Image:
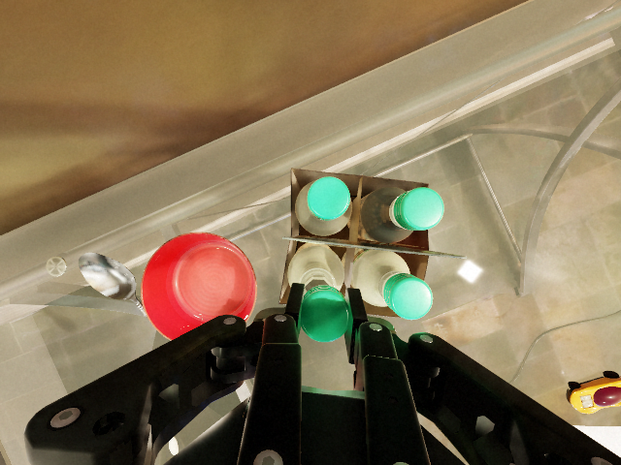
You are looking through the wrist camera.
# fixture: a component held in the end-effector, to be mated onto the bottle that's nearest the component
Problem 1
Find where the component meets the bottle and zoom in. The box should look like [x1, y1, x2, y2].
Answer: [280, 240, 380, 340]
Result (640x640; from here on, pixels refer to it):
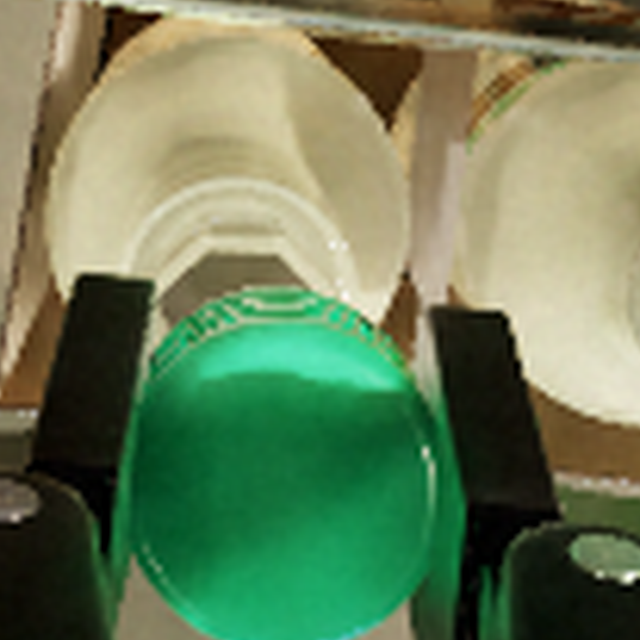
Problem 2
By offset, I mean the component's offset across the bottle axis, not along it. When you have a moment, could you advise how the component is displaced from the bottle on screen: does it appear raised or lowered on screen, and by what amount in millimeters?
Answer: Lowered, 5.3 mm
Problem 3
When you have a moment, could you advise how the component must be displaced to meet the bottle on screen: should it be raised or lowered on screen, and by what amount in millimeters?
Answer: Raised, 5.3 mm
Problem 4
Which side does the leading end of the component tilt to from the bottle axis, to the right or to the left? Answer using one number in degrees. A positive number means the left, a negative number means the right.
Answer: -0.3
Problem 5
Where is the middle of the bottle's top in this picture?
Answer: (239, 337)
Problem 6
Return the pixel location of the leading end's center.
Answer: (276, 434)
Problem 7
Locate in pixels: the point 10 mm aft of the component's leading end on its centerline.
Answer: (281, 466)
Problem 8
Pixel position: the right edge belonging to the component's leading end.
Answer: (425, 434)
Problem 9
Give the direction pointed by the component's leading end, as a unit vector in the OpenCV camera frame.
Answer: [0.01, 0.02, 1.00]
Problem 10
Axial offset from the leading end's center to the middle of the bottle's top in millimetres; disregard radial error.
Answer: Unclear from nearly end-on: about 7 to 24 mm. A look from the side would help.
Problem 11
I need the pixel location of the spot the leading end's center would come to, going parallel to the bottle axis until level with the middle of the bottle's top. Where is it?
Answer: (269, 394)
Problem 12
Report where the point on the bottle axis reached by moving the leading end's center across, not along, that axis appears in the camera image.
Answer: (243, 373)
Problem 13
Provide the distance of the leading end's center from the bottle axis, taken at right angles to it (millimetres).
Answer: 6.0
